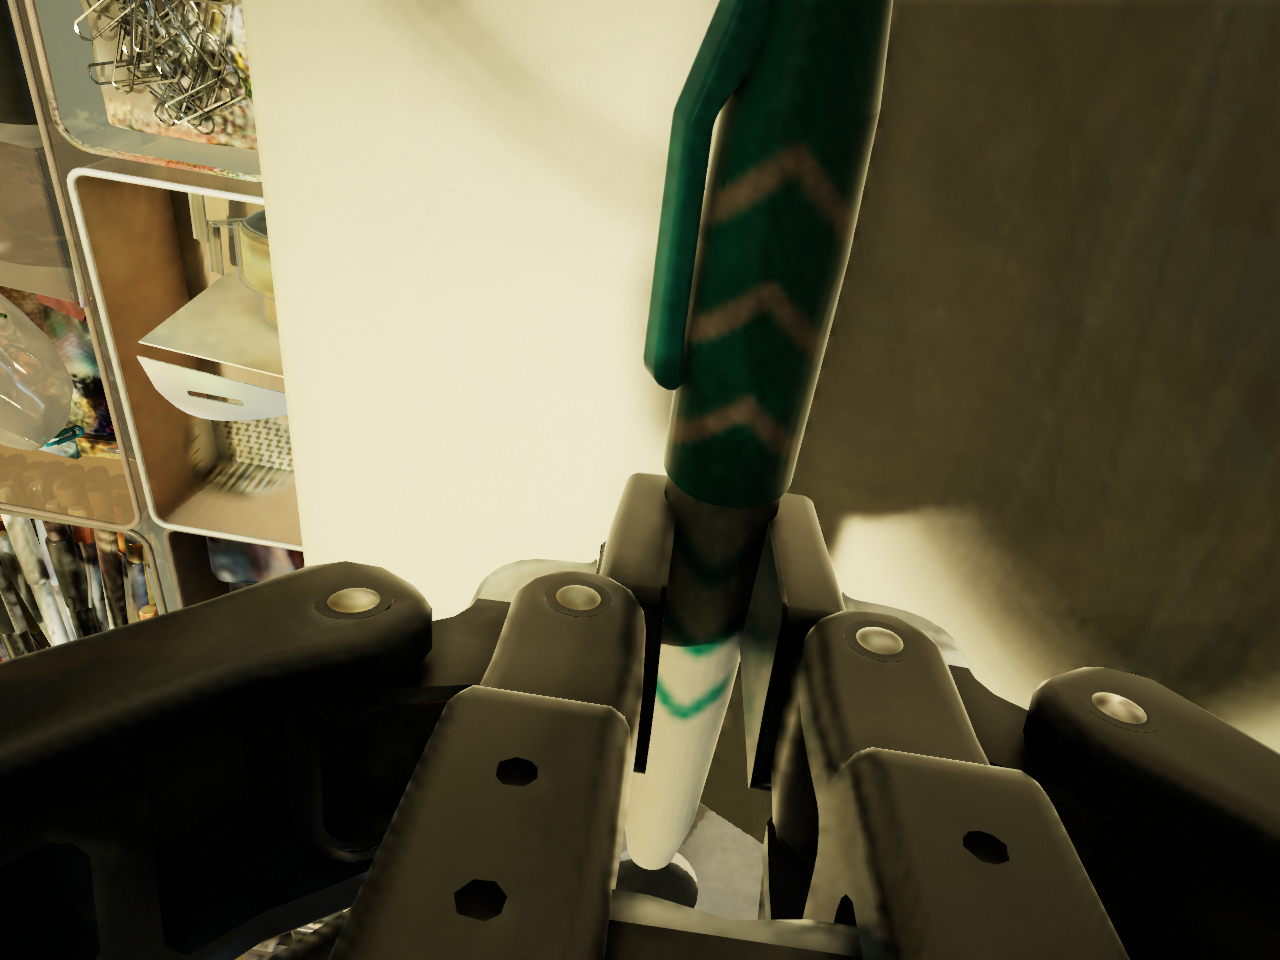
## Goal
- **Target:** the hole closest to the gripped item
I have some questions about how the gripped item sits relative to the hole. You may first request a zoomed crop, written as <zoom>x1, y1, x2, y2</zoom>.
<zoom>490, 630, 820, 960</zoom>
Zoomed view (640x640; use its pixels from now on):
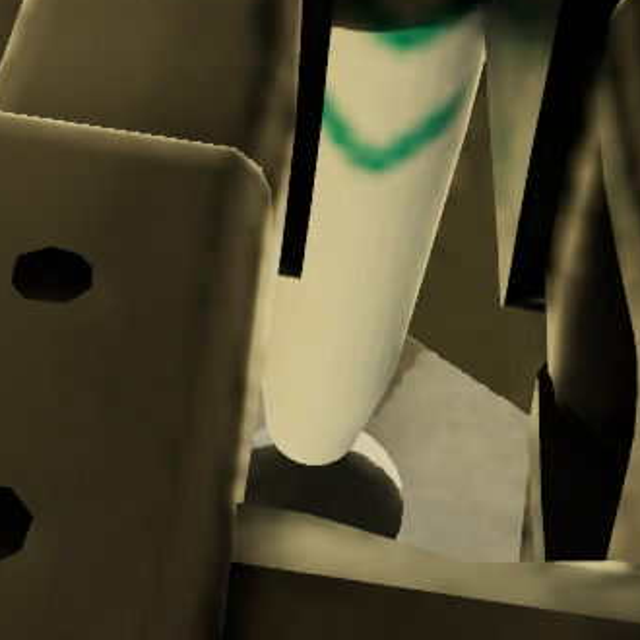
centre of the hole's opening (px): [304, 505]
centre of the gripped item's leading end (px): [312, 423]
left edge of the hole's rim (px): [206, 526]
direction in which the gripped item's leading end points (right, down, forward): [-0.10, 0.80, 0.59]
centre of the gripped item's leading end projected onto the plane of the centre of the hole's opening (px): [314, 438]
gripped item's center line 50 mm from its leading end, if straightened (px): [240, 25]
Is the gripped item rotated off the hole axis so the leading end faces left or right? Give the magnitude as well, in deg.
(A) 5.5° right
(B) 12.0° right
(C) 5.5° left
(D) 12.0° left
D
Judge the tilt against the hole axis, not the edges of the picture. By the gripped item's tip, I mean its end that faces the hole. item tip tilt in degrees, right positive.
-12.0
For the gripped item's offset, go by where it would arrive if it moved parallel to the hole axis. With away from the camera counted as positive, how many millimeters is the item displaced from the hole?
6 mm
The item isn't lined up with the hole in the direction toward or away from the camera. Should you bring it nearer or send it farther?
Nearer
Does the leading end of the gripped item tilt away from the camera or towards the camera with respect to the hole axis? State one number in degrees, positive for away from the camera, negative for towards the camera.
5.3
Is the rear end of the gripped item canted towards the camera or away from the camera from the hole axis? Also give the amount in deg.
towards, 5.3°
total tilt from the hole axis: 13.0°
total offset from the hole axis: 7 mm
